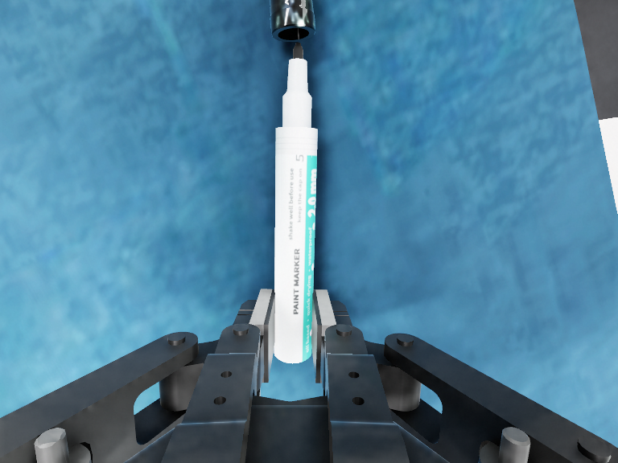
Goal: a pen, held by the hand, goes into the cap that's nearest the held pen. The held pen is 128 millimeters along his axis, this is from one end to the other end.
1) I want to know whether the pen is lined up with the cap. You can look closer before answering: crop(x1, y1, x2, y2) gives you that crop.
crop(230, 10, 360, 140)
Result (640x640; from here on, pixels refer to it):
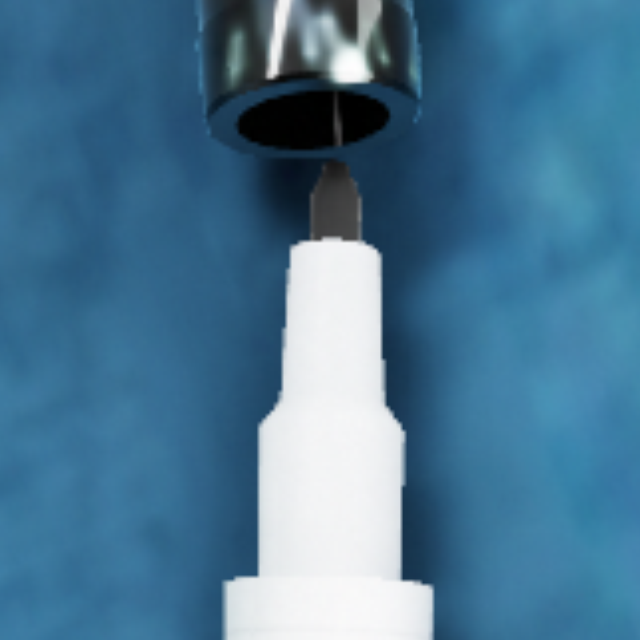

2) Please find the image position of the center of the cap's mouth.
(313, 121)

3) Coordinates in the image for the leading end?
(336, 162)

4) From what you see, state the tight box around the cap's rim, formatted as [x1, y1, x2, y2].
[237, 90, 389, 149]

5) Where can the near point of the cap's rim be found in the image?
(310, 90)

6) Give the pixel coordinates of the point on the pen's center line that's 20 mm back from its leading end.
(332, 435)

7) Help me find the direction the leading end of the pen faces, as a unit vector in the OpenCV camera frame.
[0.02, -0.98, -0.17]

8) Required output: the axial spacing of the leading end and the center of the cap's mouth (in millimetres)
2.4 mm

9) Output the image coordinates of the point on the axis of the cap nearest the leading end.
(315, 154)

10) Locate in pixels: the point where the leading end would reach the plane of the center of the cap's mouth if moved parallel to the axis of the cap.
(333, 128)

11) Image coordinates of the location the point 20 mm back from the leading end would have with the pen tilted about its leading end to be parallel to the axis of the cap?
(357, 435)

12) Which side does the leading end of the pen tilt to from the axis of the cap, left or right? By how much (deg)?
right, 6°

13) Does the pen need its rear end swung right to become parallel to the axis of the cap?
yes

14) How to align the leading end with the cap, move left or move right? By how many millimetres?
left, 1.5 mm

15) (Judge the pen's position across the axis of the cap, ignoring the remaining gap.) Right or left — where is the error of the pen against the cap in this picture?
Right

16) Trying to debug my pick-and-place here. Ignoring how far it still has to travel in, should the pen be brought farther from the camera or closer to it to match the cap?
Closer

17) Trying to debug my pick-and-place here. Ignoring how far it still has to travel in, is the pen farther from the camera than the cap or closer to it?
Farther
